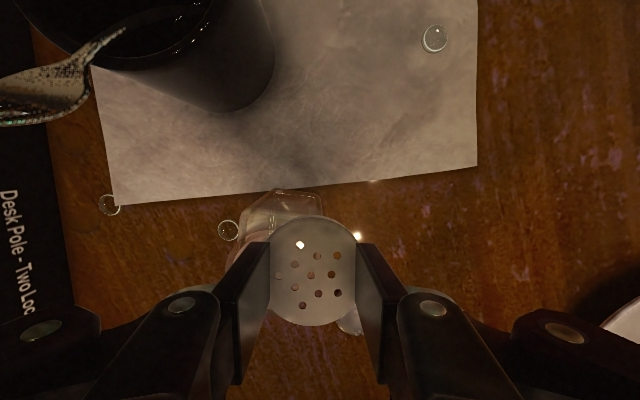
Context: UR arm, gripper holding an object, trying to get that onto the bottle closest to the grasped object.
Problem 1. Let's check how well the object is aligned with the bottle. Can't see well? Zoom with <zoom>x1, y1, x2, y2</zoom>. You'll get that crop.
<zoom>100, 70, 420, 390</zoom>
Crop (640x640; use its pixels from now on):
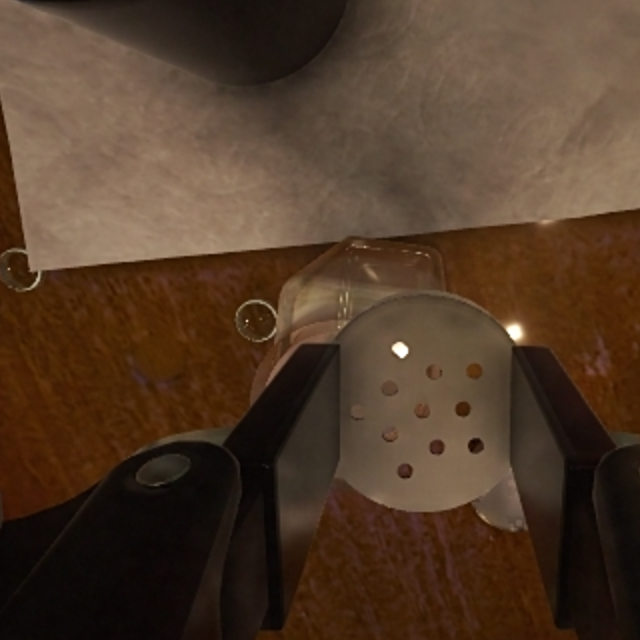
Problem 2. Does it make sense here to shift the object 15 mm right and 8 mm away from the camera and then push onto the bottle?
Not yet. That move goes the wrong way. Tilt the object's back end 7° away from the camera, pivoting on its leading end. Move the object 15 mm left and 8 mm away from the camera. Then push it straight on.
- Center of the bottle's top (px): [341, 407]
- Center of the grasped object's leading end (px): [424, 390]
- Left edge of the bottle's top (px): [249, 389]
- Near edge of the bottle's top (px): [359, 320]
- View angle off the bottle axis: 28°
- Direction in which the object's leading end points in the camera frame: [-0.02, -0.05, 1.00]
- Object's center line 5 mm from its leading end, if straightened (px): [423, 402]
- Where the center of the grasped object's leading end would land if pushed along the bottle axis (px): [424, 384]
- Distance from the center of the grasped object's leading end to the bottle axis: 18 mm
